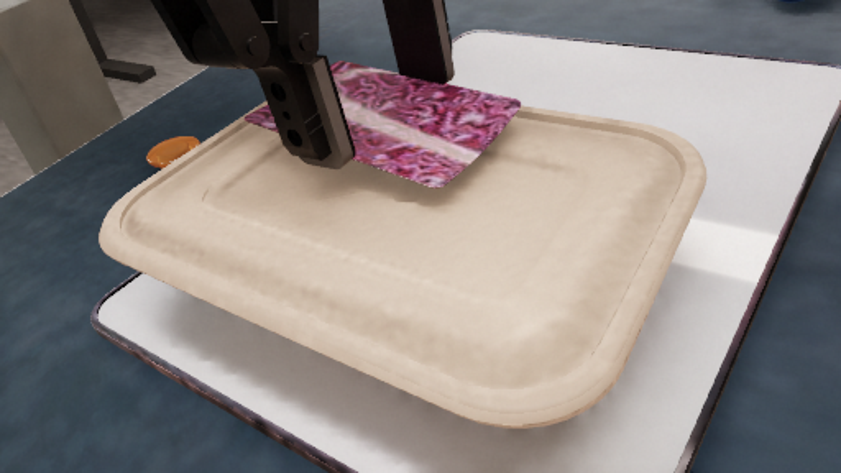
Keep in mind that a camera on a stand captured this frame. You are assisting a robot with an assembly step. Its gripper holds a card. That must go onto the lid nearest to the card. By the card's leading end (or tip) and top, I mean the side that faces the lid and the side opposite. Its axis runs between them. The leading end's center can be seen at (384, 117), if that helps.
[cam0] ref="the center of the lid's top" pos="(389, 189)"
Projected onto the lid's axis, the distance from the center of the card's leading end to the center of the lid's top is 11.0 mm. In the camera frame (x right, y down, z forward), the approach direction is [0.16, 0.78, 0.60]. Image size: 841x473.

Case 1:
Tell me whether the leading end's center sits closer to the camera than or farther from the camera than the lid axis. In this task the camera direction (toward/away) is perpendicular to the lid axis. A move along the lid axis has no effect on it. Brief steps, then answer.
Leading end at (384, 117), lid at (389, 189)
Gap along the axis ≈ 11.0 mm
Pushed straight on, it lands at (390, 143)
Its miss has a component of 44.5 px farther from the camera
Scale that way ≈ 1.43 px/mm
Offset = 44.5 / 1.43 = 31.1 mm
So: Farther
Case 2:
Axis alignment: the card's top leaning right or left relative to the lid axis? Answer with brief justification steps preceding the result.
Leading end at (384, 117)
10 mm back along its center line: (381, 92)
If it were straight, that would be at (379, 92)
The difference has a component of 2.4 px right
At about 2.79 px/mm, that's 2.4 / 2.79 = 0.9 mm
Its top leans asin(0.9 / 10) = 5° that way, so its leading end points left
So: Right
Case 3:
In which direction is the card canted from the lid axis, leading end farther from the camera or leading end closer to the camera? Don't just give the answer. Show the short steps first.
If it were straight, the card would be seen about 63° from end-on
It's seen about 60° from end-on
Its top leans 63 - 60 = 3° closer to the camera, so its leading end points farther from the camera
So: Farther
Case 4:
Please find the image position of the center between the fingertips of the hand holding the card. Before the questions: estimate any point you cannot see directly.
(380, 111)
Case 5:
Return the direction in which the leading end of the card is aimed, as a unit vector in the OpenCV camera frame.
[0.07, 0.76, 0.64]
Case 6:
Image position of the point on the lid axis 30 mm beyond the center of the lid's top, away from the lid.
(371, 110)
